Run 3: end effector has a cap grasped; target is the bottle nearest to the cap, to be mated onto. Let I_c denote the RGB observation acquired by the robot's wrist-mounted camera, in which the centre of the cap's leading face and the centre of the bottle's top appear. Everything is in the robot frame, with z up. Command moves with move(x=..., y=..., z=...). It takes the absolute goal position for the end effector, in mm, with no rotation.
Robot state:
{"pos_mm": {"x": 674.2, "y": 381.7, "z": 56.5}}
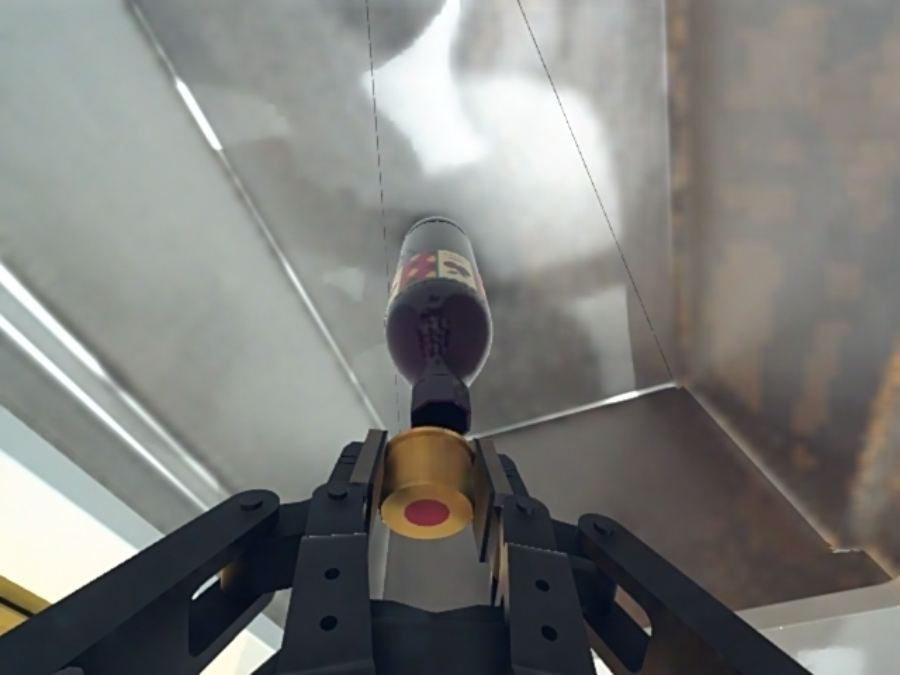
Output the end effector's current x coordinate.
674.2
